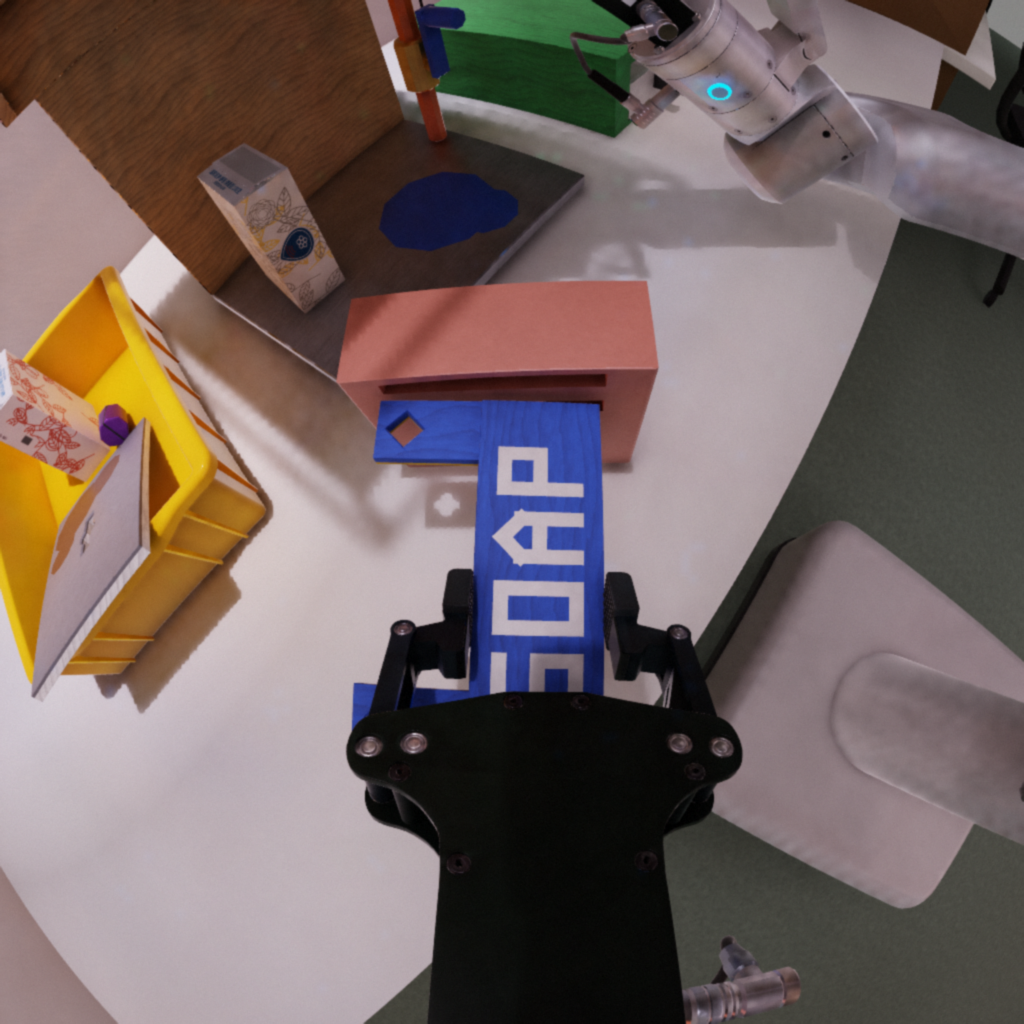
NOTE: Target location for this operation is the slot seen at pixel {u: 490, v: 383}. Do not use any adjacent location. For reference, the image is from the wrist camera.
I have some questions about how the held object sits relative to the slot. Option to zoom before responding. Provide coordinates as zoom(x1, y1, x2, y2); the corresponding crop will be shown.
zoom(250, 310, 700, 760)
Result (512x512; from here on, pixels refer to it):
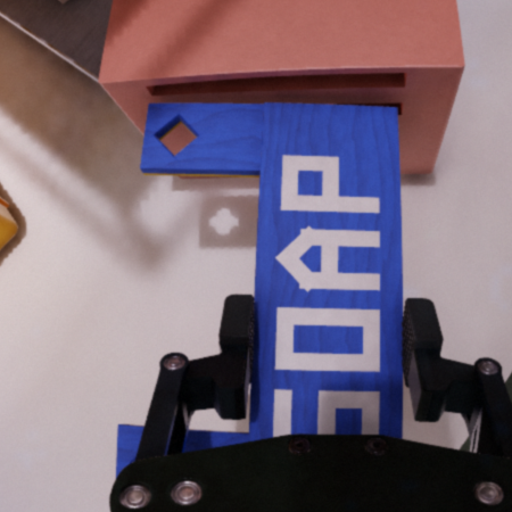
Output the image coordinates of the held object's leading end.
(271, 107)
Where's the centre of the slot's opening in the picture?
(273, 83)
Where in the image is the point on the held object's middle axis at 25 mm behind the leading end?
(268, 177)
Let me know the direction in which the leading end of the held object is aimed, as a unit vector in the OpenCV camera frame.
[0.03, -0.96, 0.28]
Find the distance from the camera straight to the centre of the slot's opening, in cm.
19.4 cm
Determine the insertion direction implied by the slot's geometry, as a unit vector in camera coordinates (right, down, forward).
[0.01, -0.97, 0.25]
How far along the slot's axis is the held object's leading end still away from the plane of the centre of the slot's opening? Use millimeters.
3.8 mm
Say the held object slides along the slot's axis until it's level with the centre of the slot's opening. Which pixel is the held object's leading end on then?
(272, 97)
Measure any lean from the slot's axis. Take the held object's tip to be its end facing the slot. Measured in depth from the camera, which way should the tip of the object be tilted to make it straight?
Toward the camera
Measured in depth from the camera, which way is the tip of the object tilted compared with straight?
Away from the camera
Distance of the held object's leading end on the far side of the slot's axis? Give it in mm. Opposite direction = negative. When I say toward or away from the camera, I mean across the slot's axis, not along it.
10.0
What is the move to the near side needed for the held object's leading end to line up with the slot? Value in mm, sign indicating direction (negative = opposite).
10.0
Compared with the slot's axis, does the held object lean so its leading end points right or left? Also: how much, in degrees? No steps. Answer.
1° right
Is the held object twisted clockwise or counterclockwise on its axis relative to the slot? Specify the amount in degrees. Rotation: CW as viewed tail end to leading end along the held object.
6° clockwise
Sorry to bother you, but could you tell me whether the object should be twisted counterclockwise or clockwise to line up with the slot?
Counterclockwise
